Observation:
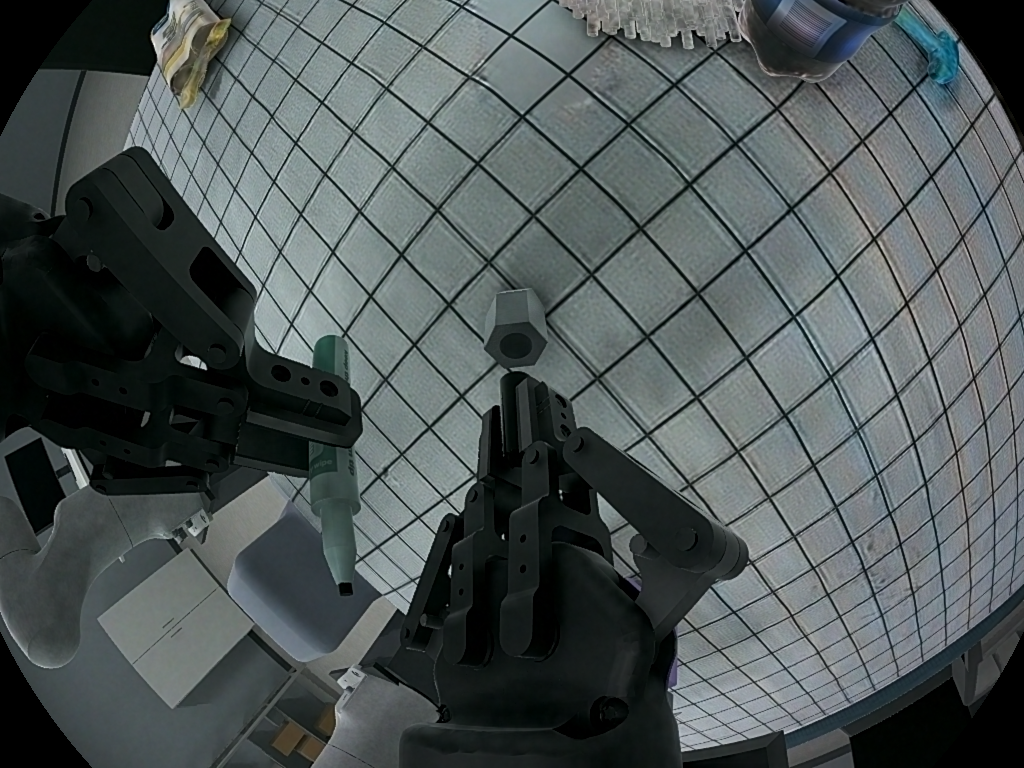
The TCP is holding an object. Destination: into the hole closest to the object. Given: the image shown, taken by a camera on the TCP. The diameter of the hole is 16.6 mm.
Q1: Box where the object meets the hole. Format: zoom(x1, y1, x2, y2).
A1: zoom(370, 280, 590, 500)
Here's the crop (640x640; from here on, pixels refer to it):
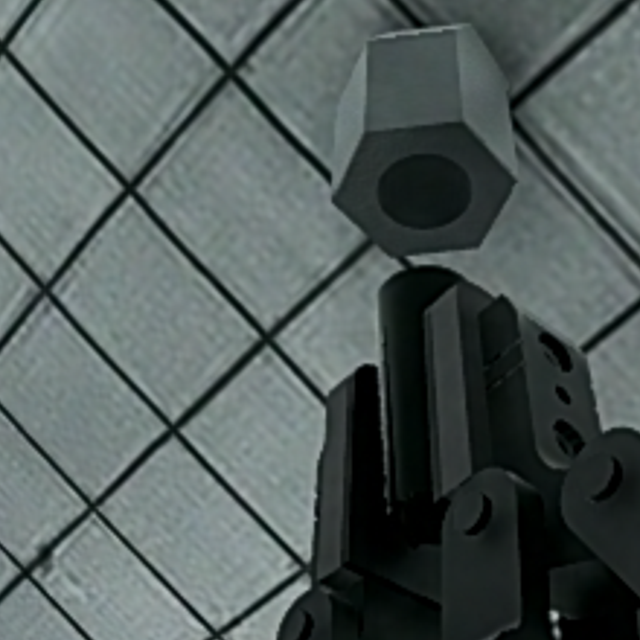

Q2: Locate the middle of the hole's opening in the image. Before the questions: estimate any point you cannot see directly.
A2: (424, 192)

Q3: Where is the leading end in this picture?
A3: (425, 301)

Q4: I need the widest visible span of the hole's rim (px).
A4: 97 px

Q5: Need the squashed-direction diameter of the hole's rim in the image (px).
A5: 76 px

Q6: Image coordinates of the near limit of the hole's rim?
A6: (423, 153)

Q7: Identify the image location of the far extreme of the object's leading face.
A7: (426, 336)

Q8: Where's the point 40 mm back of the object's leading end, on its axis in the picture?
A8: (439, 508)

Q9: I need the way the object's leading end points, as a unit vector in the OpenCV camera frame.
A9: [-0.04, -0.69, 0.72]

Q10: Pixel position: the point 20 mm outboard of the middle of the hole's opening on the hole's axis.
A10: (427, 269)

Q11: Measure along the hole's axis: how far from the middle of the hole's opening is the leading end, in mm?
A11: 24.8 mm

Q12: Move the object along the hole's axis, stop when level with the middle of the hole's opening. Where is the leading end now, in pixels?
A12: (422, 203)

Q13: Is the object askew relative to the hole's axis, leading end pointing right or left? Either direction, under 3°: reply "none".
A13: none

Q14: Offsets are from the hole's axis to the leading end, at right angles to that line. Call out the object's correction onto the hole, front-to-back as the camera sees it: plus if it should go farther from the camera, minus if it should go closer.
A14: -2.3 mm
